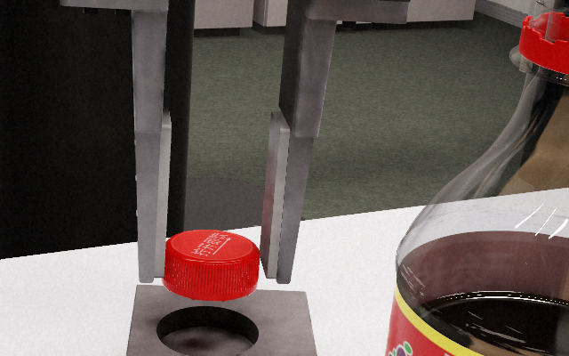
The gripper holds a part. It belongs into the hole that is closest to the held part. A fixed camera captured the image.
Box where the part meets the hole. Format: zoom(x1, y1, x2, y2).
zoom(90, 146, 300, 356)
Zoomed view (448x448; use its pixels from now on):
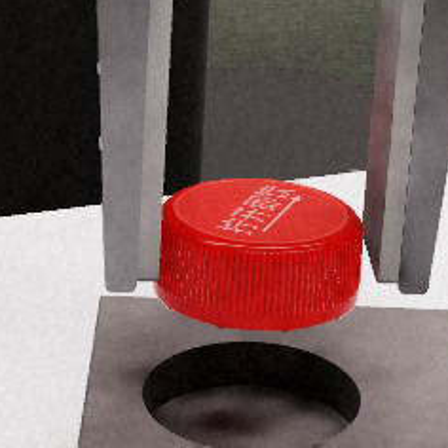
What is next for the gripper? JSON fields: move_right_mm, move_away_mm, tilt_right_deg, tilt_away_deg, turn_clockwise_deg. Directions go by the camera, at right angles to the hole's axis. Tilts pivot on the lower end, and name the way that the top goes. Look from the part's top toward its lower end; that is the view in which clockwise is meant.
{"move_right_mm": 0.4, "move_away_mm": -4.1, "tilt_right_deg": 0, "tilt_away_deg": -4, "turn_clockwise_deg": 0}
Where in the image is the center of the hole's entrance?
(251, 394)
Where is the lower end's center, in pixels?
(255, 291)
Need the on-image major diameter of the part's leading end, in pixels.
206
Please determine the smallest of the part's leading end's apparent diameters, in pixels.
82
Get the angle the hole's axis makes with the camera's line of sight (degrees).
60
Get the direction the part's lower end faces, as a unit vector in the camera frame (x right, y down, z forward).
[-0.09, 0.95, 0.30]
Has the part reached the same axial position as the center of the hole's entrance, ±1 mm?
No
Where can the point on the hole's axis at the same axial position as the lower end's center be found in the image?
(257, 304)
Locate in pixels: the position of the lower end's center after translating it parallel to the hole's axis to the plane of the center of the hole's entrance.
(250, 380)
